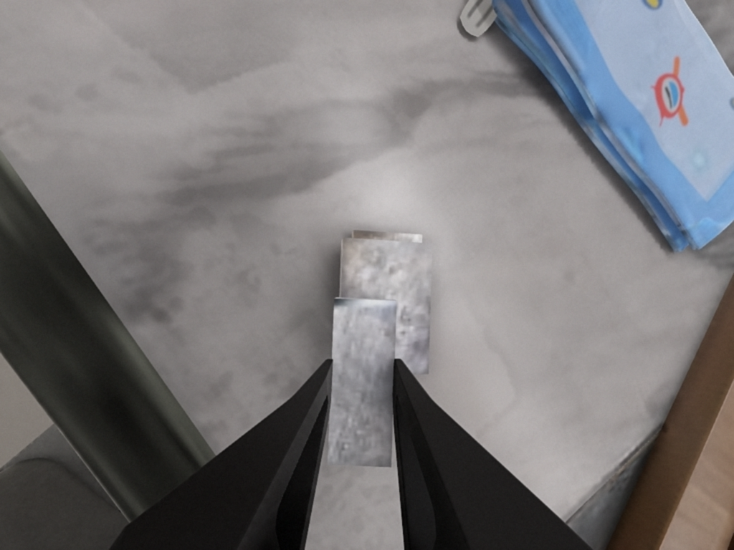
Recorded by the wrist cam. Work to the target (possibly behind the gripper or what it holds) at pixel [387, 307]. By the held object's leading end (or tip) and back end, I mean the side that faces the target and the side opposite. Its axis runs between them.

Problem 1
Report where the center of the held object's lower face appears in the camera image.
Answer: [362, 374]
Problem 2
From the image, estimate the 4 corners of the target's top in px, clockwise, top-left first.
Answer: [342, 236], [432, 242], [429, 374], [337, 378]
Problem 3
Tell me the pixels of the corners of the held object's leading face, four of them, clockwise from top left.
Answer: [336, 297], [394, 299], [389, 454], [330, 451]
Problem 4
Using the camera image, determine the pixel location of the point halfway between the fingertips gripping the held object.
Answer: [363, 369]
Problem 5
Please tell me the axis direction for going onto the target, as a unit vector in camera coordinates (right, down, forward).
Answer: [-0.18, 0.02, 0.98]
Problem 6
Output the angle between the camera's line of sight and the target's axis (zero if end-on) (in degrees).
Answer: 16°
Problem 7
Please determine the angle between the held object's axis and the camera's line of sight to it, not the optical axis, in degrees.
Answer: 21°
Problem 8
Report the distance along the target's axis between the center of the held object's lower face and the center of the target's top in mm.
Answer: 10.7 mm
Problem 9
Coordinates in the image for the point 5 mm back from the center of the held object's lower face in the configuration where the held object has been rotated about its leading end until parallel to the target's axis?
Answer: [364, 379]
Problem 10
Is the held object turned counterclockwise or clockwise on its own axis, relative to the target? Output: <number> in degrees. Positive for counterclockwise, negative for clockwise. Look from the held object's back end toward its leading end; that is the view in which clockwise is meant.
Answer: 0
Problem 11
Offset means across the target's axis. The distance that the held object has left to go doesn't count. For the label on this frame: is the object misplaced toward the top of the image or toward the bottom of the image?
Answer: Bottom
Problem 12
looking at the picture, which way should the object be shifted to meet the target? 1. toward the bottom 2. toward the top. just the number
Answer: 2
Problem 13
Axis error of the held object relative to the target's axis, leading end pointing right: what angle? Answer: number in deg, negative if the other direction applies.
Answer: 11
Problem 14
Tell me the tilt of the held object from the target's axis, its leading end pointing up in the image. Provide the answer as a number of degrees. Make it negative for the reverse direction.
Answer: -1
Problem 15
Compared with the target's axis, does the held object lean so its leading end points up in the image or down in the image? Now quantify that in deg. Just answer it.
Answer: down, 1°
